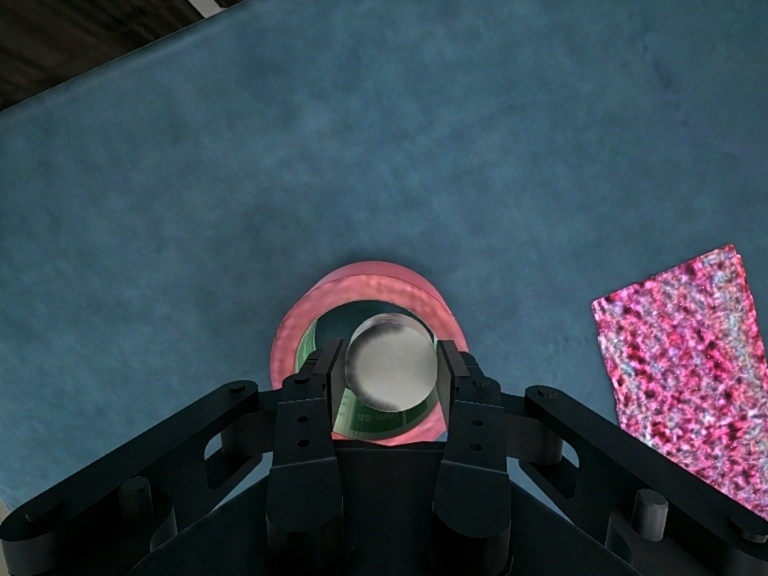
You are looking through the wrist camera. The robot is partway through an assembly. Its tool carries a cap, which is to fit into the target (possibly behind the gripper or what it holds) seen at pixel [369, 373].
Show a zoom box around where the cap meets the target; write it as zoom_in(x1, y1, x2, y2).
zoom_in(230, 220, 550, 540)
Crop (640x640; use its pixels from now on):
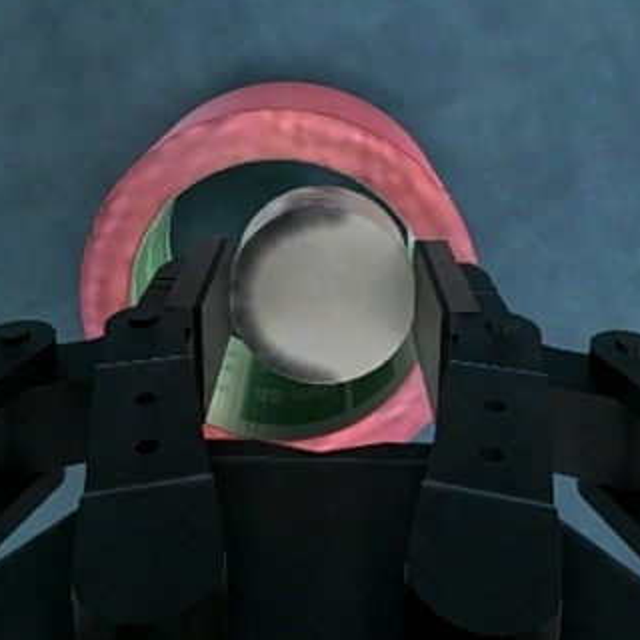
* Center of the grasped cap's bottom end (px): [322, 267]
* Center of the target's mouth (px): [278, 306]
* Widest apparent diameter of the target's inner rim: 305 px
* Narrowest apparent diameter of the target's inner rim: 282 px
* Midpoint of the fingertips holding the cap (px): [322, 290]
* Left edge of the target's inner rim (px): [126, 294]
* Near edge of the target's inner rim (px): [289, 158]
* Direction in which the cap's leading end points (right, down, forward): [0.02, -0.19, 0.98]
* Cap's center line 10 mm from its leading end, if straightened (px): [322, 284]
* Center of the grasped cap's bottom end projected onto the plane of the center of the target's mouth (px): [322, 259]
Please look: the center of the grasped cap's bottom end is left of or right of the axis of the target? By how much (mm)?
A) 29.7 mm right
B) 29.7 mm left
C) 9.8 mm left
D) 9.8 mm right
D
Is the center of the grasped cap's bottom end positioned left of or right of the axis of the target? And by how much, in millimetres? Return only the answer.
Right, 9.8 mm
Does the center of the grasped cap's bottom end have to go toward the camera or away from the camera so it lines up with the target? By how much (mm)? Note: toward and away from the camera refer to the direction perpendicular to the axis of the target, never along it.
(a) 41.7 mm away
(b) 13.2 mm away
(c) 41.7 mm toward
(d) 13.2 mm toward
b
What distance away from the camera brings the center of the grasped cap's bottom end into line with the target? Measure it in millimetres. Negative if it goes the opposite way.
+13.2
